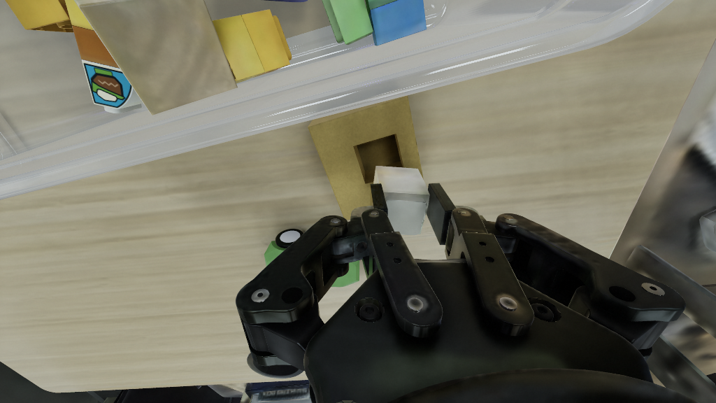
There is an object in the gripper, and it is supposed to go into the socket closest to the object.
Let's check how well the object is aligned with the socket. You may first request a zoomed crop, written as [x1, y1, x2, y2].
[290, 80, 450, 240]
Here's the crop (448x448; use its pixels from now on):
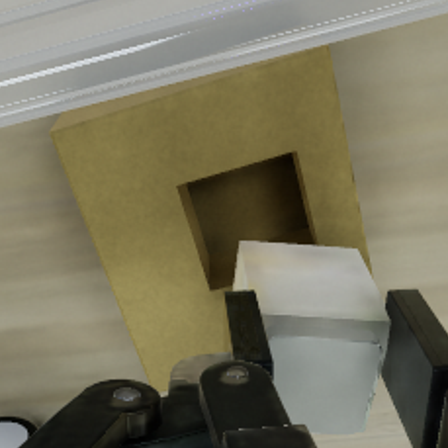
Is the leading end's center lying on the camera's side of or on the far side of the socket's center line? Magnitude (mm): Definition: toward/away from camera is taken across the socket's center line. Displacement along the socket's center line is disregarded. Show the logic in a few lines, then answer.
Leading end at [289, 296], socket at [251, 224]
Gap along the axis ≈ 8.8 mm
Pushed straight in, it lands at [285, 282]
Its miss has a component of 64.2 px away from the camera
Scale that way ≈ 3.25 px/mm
Offset = 64.2 / 3.25 = 19.8 mm
=> far side, 19.8 mm
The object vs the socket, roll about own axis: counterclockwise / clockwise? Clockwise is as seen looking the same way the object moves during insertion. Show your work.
Across its leading end, its midline runs from [232, 292] to [345, 300]
Matched to the socket, that would run from [233, 311] to [346, 281]
So it's rolled about 22° clockwise
=> clockwise
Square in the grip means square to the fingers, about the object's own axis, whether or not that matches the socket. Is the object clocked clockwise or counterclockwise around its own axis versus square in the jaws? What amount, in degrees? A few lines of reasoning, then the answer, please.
Across its leading end, its midline runs from [232, 292] to [345, 300]
Square in the fingers, that would run from [232, 298] to [346, 294]
So it's rolled about 6° clockwise
=> clockwise, 6°
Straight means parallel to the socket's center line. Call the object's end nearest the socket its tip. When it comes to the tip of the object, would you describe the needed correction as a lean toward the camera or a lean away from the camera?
Away
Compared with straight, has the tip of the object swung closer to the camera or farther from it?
closer
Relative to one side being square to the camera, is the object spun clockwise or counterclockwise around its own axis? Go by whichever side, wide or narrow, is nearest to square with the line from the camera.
clockwise
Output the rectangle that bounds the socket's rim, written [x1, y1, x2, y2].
[176, 150, 322, 291]
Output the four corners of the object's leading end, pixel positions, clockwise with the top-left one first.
[239, 239], [357, 248], [334, 348], [226, 341]
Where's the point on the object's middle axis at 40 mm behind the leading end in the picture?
[312, 380]
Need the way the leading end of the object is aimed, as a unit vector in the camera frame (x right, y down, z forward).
[-0.02, -0.53, 0.84]
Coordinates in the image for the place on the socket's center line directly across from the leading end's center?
[253, 237]
